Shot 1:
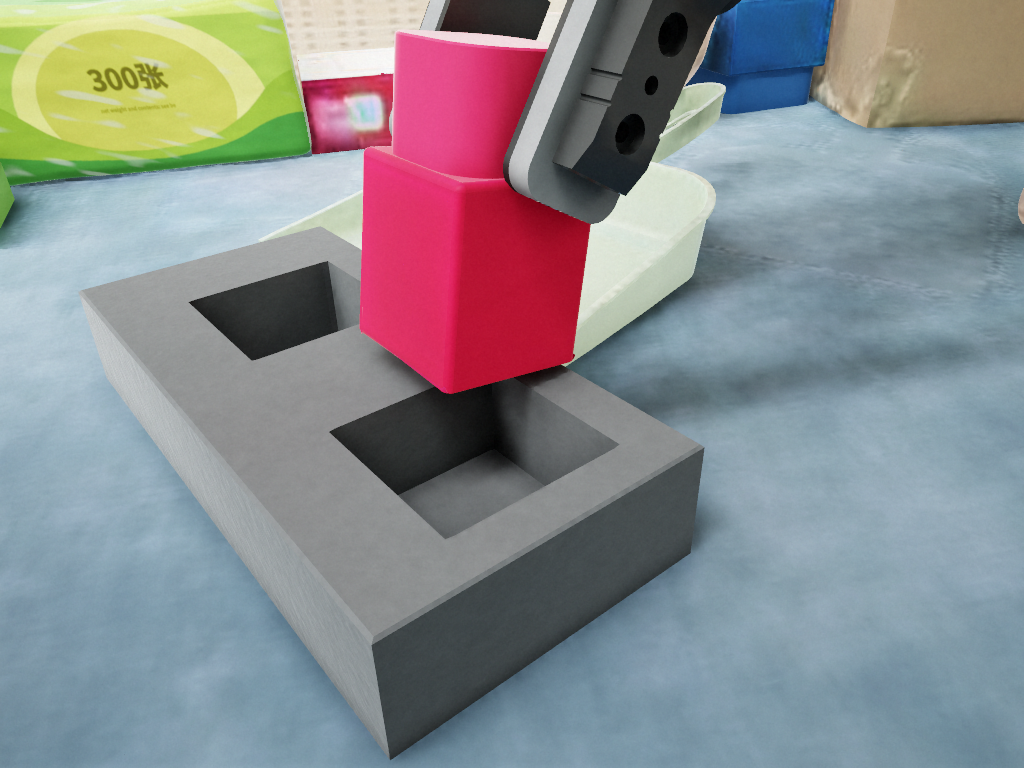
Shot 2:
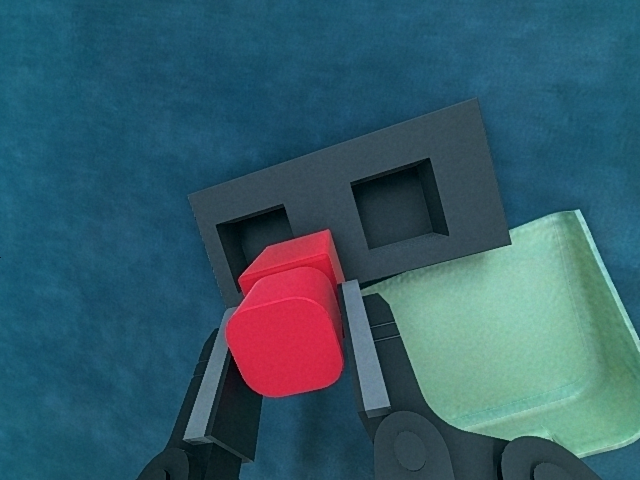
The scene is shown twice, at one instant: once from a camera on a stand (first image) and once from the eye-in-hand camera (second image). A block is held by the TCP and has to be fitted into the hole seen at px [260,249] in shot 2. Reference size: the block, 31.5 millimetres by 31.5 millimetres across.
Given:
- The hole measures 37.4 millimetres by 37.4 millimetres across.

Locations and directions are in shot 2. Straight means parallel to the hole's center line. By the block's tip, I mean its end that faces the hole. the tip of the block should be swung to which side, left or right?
right
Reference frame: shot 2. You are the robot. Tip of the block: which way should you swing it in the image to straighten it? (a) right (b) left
a
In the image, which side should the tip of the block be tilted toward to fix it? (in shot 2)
Right
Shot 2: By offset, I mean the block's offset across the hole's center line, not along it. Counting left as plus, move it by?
25 mm
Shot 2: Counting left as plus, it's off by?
-25 mm
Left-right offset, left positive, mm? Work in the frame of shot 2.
-25 mm
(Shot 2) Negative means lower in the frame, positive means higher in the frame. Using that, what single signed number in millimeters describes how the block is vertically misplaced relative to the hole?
-8 mm
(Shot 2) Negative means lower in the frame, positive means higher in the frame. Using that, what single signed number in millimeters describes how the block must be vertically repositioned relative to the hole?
+8 mm
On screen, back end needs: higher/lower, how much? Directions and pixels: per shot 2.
Higher, 8°
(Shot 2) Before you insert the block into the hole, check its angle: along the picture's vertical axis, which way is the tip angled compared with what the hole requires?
Up
